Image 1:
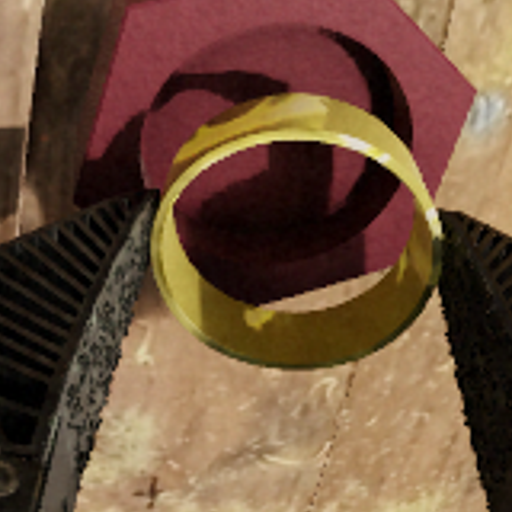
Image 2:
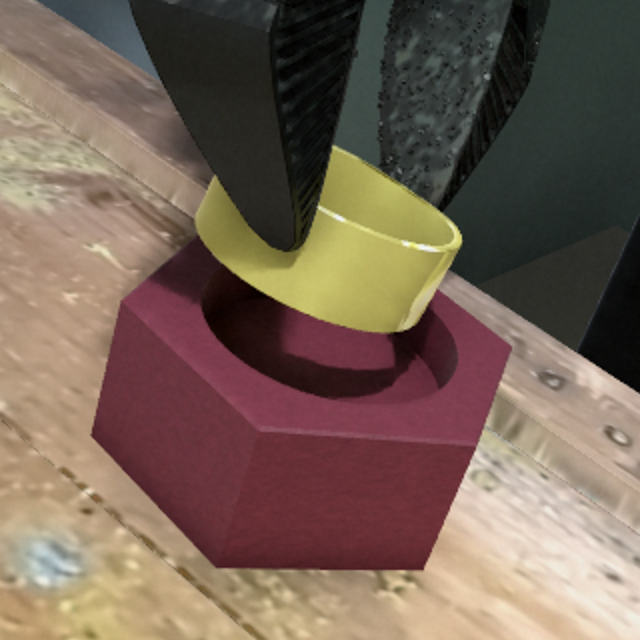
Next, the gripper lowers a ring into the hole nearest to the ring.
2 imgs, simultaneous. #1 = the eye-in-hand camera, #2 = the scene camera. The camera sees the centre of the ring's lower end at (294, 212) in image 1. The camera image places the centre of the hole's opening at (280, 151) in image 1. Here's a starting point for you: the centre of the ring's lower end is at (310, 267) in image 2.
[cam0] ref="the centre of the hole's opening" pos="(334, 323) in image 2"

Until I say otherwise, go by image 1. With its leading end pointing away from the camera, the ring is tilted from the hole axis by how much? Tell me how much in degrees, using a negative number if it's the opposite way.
+9

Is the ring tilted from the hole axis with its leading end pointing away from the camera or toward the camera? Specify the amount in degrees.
Away, 9°

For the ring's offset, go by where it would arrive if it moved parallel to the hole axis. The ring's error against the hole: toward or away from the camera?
Away

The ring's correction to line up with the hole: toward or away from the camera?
Toward

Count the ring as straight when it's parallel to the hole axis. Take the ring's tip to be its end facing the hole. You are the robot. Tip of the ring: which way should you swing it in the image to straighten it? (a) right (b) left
b
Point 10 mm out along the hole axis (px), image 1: (290, 174)
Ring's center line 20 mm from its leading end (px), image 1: (296, 260)
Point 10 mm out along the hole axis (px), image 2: (347, 285)
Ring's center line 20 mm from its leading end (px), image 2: (352, 186)
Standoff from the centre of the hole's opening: 10 mm
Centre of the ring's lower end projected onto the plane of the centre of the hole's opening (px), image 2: (298, 306)
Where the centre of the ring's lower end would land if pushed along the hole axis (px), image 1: (284, 188)

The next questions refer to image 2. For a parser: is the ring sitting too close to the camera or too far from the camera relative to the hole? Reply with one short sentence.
It is too far from the camera.

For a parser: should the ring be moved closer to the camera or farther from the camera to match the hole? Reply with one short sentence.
It should be moved closer to the camera.
